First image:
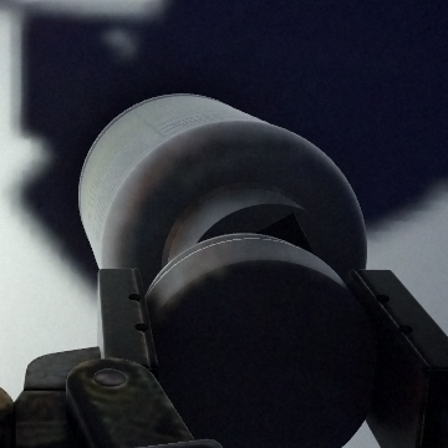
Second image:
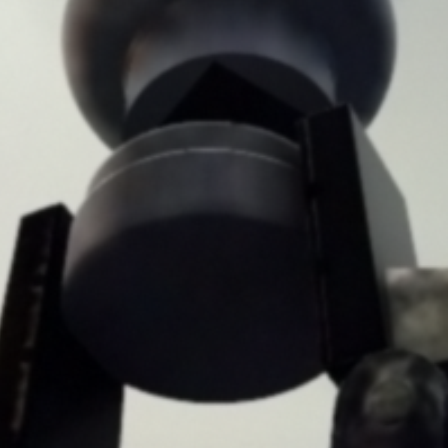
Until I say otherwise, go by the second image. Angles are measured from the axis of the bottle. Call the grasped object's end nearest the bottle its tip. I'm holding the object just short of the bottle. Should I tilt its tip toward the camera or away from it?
Away from the camera.

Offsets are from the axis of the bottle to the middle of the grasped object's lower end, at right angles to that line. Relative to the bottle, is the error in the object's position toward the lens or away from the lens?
Away from the lens

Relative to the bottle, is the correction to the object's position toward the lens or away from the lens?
Toward the lens

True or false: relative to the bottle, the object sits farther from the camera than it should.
True

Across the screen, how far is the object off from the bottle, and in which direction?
3.3 mm to the left

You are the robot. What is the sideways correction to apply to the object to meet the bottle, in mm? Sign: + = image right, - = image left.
+3.3 mm

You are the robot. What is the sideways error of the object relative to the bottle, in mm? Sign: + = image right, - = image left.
-3.3 mm
